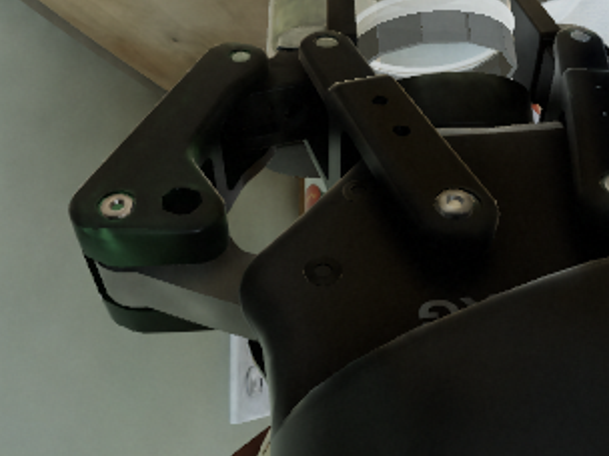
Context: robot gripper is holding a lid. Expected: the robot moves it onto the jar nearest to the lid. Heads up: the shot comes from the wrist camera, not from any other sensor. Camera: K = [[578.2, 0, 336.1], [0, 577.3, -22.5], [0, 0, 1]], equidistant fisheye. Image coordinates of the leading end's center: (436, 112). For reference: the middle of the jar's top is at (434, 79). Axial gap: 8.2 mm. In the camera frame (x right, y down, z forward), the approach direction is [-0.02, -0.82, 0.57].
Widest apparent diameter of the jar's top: 164 px
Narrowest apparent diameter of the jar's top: 67 px
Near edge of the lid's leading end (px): (432, 72)
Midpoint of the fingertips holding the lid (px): (422, 6)
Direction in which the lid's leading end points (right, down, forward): [-0.01, -0.81, 0.58]
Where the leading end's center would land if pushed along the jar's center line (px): (434, 84)
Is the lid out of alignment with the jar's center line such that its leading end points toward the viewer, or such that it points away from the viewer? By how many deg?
Away, 1°
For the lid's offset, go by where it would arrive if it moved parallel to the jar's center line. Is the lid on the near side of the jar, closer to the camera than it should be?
No
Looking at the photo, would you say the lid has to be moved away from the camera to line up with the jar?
No
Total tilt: 1°
